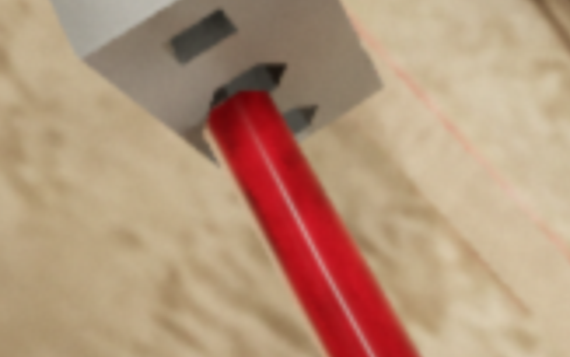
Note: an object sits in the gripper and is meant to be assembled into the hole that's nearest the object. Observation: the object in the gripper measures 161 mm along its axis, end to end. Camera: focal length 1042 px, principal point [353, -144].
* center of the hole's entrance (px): [247, 88]
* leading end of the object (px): [232, 106]
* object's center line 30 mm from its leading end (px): [350, 320]
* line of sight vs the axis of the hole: 68°
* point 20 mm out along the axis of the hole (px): [323, 226]
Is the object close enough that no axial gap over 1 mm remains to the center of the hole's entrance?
yes
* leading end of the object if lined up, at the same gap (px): [248, 91]
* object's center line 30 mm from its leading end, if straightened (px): [348, 321]
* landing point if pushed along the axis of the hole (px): [230, 103]
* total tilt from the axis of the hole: 1°
